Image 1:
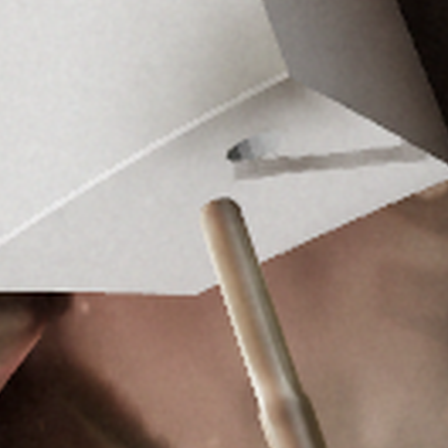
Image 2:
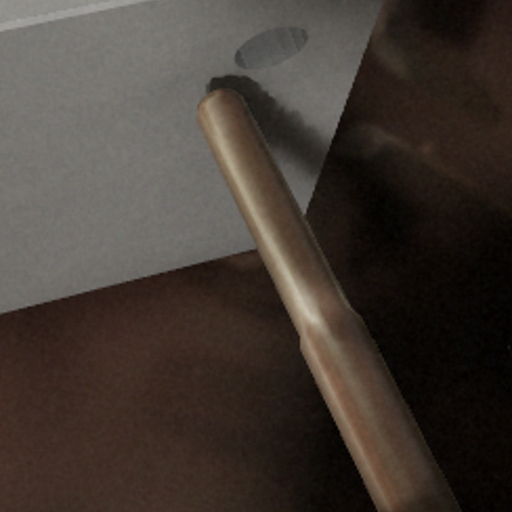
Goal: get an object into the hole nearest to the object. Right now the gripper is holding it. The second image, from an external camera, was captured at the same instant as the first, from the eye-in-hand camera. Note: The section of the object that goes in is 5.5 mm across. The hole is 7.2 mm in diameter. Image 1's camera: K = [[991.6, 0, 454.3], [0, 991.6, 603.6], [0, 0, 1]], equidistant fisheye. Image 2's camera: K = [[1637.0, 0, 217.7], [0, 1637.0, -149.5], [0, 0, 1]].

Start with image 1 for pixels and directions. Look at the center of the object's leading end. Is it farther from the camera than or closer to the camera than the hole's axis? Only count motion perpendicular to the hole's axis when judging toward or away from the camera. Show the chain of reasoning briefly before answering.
Image 1: leading end at [217, 206], hole at [257, 146]
Image 2: leading end at [216, 102], hole at [271, 48]
Let g be the gap along the axis, d the offset away from image 1's camera, and s the offset to the right in image 1
s ≈ -6.3 mm
In image 1 it looks 4.8 mm out along the axis: 0.94 g + 0.33 d + 0.01 s = 4.8
In image 2 it looks -6.4 mm across the axis (right is positive): -0.66 d + 0.75 s = -6.4
Solving: g = 4.3 mm, d = 2.5 mm
Answer: Farther
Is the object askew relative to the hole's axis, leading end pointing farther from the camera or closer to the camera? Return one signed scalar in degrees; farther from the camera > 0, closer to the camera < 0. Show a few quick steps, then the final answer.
If it were straight, the object would be seen about 73° from end-on
It's seen about 63° from end-on
Its back end leans 73 - 63 = 10° closer to the camera, so its leading end points farther from the camera
Answer: 10
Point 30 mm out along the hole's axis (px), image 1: [348, 398]
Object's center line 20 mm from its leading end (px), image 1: [270, 365]
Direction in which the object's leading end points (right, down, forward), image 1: [-0.34, -0.94, 0.02]
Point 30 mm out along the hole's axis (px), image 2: [386, 350]
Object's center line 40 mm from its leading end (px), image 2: [416, 504]
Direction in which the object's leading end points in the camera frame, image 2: [-0.38, -0.65, 0.66]
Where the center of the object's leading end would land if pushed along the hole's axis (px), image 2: [202, 62]
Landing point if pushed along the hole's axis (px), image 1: [205, 172]
